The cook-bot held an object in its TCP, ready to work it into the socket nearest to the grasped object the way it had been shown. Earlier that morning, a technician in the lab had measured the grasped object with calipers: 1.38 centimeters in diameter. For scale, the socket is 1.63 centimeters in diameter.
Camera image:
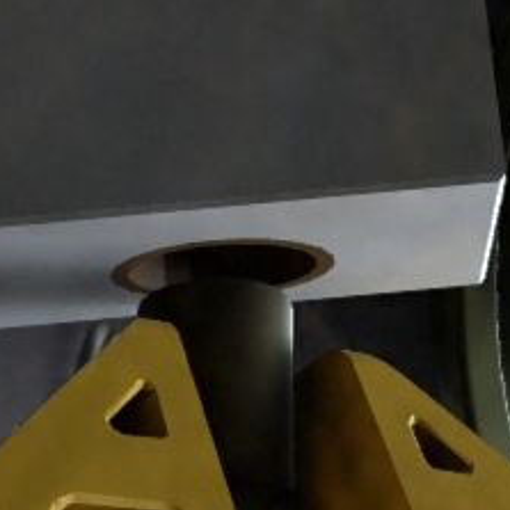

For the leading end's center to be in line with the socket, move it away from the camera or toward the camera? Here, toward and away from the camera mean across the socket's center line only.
Toward
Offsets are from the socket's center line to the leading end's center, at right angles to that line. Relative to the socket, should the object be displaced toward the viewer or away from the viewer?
Toward the viewer
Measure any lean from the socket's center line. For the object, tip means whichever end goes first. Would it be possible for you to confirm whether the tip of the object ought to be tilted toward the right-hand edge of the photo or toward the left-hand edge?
It ought to be tilted toward the left-hand edge.
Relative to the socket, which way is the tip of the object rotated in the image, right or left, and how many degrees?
Right, 2 degrees
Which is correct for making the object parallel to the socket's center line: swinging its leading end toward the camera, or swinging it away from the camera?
Toward
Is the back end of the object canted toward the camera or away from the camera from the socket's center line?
Toward
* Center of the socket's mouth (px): (223, 270)
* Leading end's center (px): (214, 305)
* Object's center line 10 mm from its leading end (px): (218, 412)
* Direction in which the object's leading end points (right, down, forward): [-0.07, -0.90, 0.44]
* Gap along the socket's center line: 1.8 mm
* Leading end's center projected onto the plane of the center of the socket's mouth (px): (213, 285)
